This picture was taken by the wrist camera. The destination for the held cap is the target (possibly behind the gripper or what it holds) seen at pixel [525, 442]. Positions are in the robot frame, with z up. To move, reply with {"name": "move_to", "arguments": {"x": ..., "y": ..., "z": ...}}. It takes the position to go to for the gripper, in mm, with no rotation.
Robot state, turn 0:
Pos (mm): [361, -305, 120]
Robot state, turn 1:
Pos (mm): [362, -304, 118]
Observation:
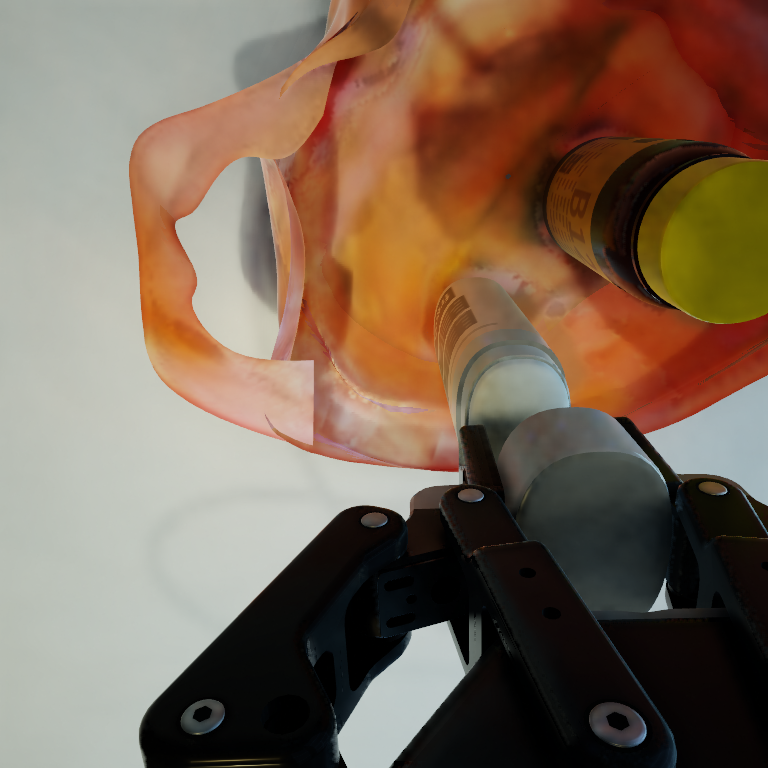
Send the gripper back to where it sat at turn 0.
{"name": "move_to", "arguments": {"x": 361, "y": -305, "z": 120}}
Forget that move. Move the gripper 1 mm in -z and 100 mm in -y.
{"name": "move_to", "arguments": {"x": 362, "y": -404, "z": 117}}
